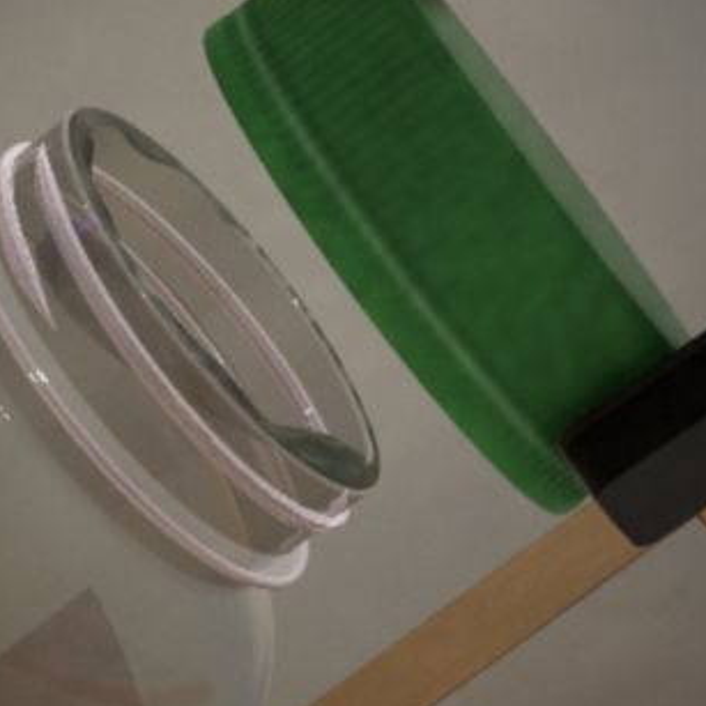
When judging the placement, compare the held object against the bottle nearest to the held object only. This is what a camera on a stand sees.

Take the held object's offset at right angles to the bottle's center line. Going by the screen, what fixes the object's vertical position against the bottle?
Bring it higher

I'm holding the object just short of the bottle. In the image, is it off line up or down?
down

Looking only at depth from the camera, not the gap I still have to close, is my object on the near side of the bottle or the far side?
It's on the near side.

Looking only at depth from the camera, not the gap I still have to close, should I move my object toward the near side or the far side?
Toward the far side.

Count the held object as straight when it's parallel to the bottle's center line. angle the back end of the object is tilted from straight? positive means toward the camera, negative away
-4.3°

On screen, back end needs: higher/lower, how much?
Higher, 1.6°

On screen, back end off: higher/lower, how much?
Lower, 1.6°

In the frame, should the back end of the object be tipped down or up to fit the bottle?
up
